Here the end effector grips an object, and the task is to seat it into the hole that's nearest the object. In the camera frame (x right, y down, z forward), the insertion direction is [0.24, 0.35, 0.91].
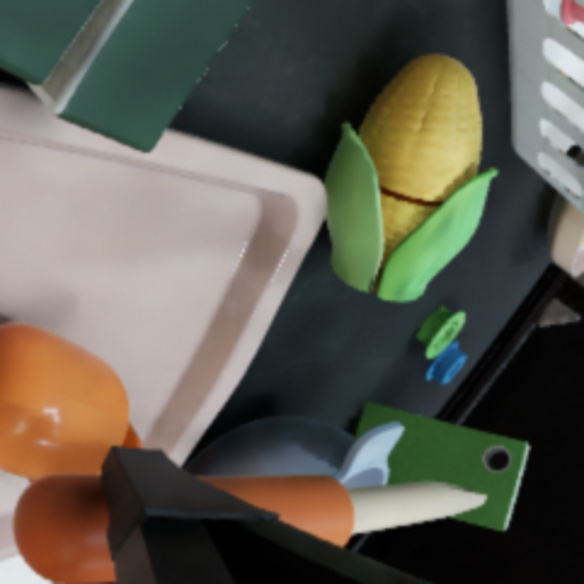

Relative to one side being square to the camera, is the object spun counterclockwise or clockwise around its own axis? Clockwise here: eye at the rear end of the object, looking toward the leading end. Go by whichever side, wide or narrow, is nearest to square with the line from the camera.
clockwise

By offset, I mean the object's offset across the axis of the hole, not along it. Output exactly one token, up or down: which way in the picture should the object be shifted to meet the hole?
up

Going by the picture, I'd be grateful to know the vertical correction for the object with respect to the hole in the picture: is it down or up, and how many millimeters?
Up, 19 mm

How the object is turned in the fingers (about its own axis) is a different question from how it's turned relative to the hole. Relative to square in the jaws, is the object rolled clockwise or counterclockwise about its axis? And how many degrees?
counterclockwise, 20 deg

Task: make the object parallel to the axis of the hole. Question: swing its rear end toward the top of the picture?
yes

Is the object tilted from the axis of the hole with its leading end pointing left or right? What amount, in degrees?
right, 22 deg

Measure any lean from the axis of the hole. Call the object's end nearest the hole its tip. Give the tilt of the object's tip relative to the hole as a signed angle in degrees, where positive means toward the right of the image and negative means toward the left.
+22°

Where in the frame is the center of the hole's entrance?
[497, 459]

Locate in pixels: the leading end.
[469, 494]

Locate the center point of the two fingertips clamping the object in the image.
[118, 508]

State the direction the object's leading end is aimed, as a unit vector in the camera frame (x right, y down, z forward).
[0.59, 0.23, 0.77]

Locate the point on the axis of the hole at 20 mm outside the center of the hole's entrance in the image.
[494, 457]

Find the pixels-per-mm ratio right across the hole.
1.8

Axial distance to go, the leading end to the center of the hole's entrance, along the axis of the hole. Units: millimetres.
Can't tell exactly from nearly end-on: roughly 142 to 181 mm. A side view would settle it.

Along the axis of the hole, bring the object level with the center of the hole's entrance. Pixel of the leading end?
[497, 492]
